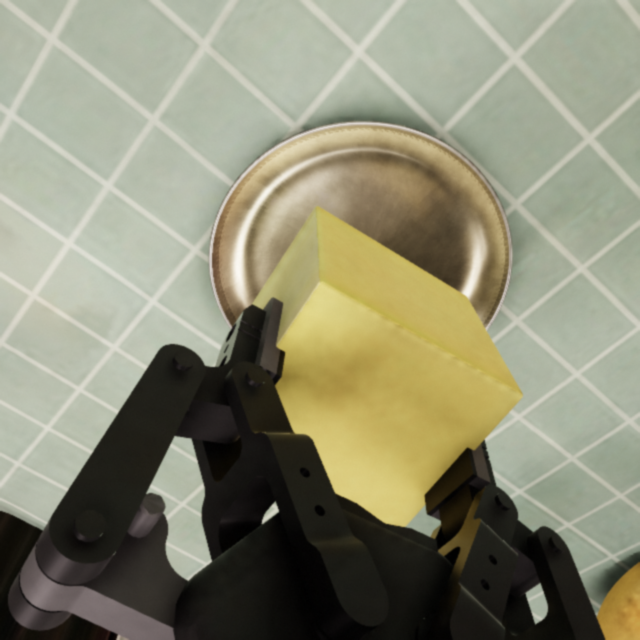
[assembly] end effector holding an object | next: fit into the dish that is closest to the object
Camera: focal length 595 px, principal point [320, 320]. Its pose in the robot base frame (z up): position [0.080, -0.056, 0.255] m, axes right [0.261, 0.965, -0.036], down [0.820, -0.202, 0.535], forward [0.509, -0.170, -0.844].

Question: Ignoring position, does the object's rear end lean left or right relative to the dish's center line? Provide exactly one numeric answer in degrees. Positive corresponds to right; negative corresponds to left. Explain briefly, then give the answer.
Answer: Leading end at [343, 322]
50 mm back along its center line: [352, 392]
If it were straight, that would be at [343, 403]
The difference has a component of 10.0 px right
At about 3.03 px/mm, that's 10.0 / 3.03 = 3.3 mm
Its rear end leans asin(3.3 / 50) = 4° that way, so its leading end points left
Final answer: 4

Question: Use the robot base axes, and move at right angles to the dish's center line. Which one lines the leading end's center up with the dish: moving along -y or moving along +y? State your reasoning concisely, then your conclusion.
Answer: Move right ≈ 6.6 mm, along [0.22, 0.98, 0.00]
Move farther from the camera ≈ -0.3 mm, along [0.98, -0.22, 0.00]
y: 6.6 × 0.98 + -0.3 × -0.22 = 6.5 mm
Final answer: +y

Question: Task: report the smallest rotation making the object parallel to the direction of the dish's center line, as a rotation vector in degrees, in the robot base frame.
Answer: [5, 4, 0]

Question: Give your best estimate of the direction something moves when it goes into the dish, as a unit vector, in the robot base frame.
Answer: [0.00, 0.00, -1.00]

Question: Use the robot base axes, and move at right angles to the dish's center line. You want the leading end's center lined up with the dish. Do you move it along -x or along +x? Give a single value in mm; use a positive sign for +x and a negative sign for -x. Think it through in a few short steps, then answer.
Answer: Move right ≈ 6.6 mm, along [0.22, 0.98, 0.00]
Move farther from the camera ≈ -0.3 mm, along [0.98, -0.22, 0.00]
x: 6.6 × 0.22 + -0.3 × 0.98 = 1.2 mm
Final answer: 1.2

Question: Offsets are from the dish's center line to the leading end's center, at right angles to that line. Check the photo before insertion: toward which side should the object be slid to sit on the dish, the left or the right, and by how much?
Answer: The right, 6.6 mm

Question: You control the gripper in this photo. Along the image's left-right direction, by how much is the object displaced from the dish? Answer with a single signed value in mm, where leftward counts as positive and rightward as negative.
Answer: +6.6 mm

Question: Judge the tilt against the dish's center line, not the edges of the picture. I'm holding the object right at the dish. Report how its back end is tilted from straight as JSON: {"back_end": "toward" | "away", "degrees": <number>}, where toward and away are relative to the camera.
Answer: {"back_end": "toward", "degrees": 5}

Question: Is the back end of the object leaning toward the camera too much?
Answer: Yes

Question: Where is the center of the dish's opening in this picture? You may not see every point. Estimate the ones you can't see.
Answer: [358, 274]

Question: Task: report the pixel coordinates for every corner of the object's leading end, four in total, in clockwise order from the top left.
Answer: [315, 203], [467, 296], [366, 420], [223, 347]

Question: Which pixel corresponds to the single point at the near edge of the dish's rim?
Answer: [356, 126]

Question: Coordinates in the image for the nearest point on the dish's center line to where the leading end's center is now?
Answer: [359, 321]
